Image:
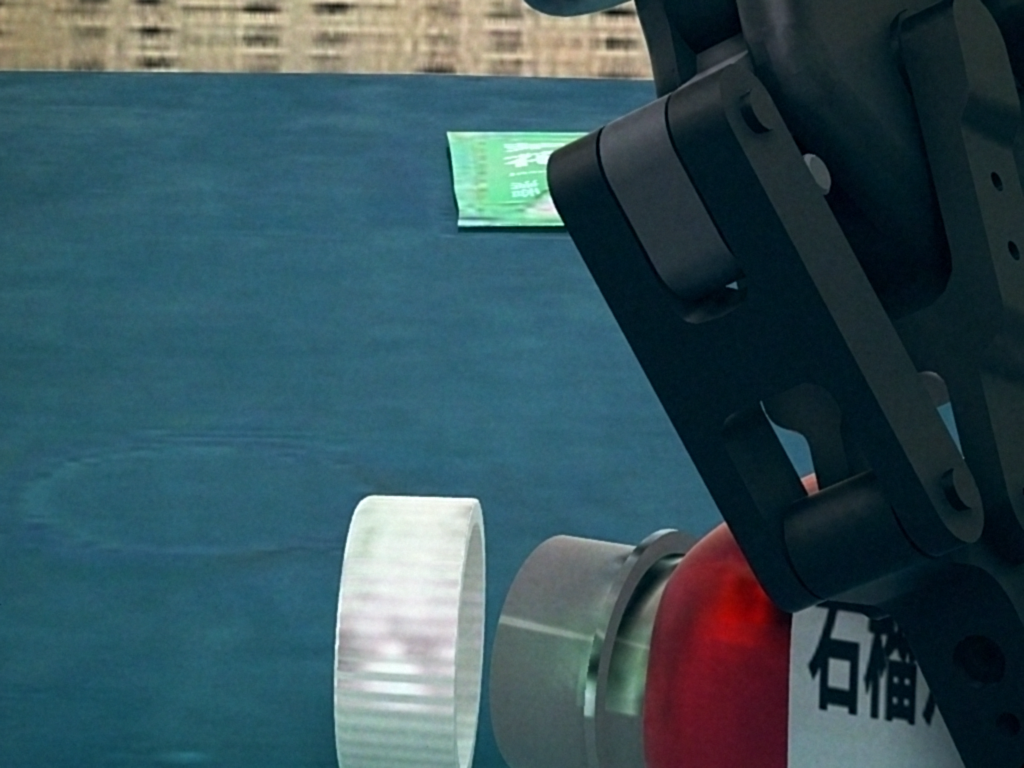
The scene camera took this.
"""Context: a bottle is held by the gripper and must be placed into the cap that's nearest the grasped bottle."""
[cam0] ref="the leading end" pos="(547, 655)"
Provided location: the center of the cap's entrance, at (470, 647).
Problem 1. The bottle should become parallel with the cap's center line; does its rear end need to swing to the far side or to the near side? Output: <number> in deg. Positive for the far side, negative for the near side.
+22

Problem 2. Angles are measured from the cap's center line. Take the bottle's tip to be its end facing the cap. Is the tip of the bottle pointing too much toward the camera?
No

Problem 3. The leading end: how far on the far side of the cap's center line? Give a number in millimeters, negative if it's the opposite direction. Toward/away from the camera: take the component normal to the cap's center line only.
+0.3

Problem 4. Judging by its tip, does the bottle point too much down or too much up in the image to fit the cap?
up

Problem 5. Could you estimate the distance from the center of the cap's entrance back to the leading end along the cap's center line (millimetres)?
10.5

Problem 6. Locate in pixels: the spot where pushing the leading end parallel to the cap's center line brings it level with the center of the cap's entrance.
(470, 651)

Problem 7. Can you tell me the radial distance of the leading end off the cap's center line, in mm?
0.7
